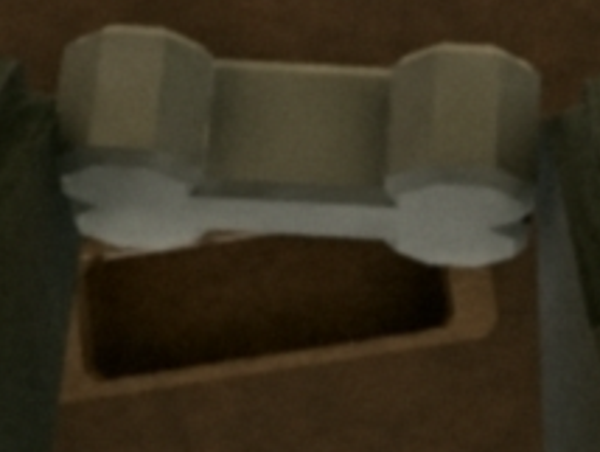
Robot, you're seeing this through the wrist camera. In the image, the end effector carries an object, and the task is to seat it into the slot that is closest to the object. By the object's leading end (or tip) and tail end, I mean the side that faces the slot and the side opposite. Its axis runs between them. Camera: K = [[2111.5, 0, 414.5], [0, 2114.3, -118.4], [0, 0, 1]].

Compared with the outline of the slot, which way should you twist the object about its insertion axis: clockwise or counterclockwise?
Twist it counterclockwise.

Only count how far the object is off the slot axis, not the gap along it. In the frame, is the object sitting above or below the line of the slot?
Above

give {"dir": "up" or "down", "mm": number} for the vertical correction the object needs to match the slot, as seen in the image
{"dir": "down", "mm": 6}

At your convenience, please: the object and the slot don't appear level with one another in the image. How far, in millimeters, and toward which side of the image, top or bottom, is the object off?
Toward the top, 6 mm

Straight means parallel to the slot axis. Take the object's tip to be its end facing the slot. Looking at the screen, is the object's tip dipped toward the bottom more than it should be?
Yes

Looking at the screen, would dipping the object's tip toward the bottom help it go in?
No

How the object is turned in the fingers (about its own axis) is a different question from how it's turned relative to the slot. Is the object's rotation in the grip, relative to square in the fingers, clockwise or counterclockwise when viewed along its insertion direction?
Clockwise

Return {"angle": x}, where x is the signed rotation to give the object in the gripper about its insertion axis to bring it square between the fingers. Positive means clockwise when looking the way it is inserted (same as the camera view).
{"angle": -2}

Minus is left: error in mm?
3 mm

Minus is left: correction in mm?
-3 mm
